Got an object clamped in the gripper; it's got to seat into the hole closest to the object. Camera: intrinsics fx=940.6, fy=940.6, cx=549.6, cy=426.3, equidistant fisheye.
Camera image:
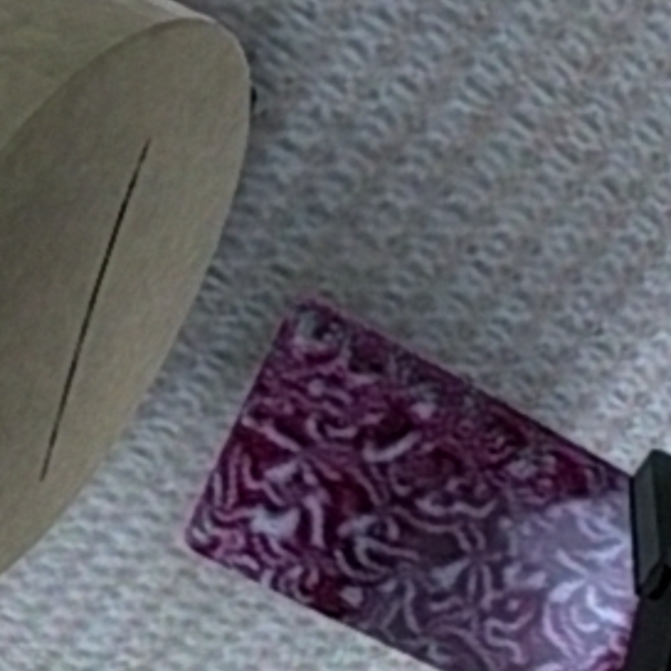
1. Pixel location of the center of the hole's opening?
(86, 323)
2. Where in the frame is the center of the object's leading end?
(232, 426)
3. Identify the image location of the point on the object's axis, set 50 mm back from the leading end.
(480, 557)
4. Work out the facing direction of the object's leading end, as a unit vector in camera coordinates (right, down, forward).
[-0.85, -0.47, -0.22]
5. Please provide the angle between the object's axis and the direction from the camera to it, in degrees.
85°
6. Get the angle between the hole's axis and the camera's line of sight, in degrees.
68°
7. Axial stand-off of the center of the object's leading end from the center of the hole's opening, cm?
2.02 cm
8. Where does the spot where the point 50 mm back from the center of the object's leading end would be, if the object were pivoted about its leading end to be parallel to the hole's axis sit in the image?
(484, 561)
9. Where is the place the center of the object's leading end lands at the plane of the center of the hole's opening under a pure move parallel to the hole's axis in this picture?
(137, 372)
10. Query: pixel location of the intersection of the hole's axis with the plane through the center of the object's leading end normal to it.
(201, 389)
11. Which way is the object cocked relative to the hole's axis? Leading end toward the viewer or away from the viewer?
toward
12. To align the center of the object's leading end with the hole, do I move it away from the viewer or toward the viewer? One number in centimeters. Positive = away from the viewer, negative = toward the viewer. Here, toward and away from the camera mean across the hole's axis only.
-3.40
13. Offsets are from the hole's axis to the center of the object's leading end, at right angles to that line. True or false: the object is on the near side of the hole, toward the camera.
False
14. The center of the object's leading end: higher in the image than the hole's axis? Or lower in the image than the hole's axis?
lower
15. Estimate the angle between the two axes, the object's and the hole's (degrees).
6°
